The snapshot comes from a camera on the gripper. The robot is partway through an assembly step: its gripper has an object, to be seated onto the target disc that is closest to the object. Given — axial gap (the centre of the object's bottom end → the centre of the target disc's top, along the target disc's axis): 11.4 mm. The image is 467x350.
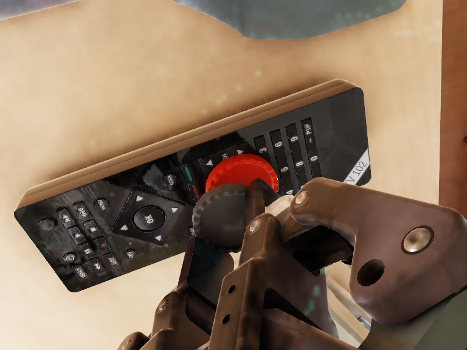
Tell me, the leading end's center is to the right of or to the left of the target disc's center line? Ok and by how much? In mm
9.1 mm left

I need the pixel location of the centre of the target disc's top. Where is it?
[243, 191]

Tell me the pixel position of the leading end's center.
[231, 214]

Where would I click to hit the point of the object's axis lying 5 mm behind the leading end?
[232, 221]

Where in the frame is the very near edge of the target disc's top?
[231, 163]

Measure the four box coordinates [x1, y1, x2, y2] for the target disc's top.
[208, 159, 278, 221]

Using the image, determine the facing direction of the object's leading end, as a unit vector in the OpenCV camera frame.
[-0.12, -0.53, 0.84]

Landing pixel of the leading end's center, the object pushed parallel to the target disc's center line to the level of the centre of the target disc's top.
[225, 199]

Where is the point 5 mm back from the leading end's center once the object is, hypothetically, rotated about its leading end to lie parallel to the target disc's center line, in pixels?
[233, 221]

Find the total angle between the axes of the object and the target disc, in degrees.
7
